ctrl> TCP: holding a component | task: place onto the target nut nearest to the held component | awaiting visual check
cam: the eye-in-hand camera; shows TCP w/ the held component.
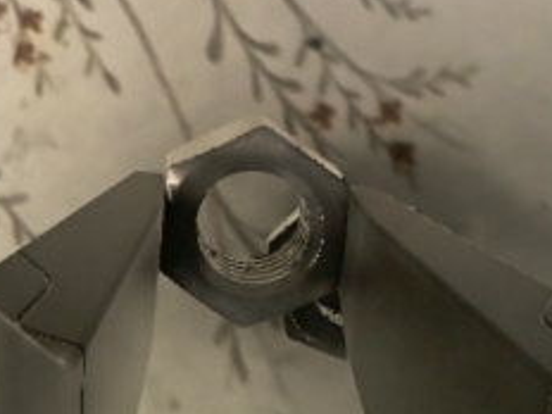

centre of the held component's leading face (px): [246, 204]
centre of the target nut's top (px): [357, 277]
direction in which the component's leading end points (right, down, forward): [0.02, -0.10, 0.99]
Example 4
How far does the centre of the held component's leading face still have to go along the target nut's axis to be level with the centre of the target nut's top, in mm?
Can't tell exactly from nearly end-on: roughly 0 to 11 mm. A side view would help.
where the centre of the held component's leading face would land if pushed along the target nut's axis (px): [247, 202]
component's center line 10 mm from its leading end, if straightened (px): [244, 210]
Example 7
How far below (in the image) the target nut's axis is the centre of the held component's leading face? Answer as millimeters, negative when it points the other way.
-10.2
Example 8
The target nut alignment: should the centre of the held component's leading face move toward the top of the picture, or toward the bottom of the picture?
down
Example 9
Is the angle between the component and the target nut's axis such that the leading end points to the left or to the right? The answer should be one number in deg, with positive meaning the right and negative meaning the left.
-6
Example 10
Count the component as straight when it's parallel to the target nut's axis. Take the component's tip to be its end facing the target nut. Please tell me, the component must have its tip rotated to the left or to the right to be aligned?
To the right.
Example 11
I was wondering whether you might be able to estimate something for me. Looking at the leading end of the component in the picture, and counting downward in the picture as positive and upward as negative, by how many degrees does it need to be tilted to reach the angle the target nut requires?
+11°
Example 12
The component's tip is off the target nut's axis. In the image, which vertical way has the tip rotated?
Up
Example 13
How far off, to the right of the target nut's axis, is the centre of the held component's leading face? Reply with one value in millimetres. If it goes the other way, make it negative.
-15.2
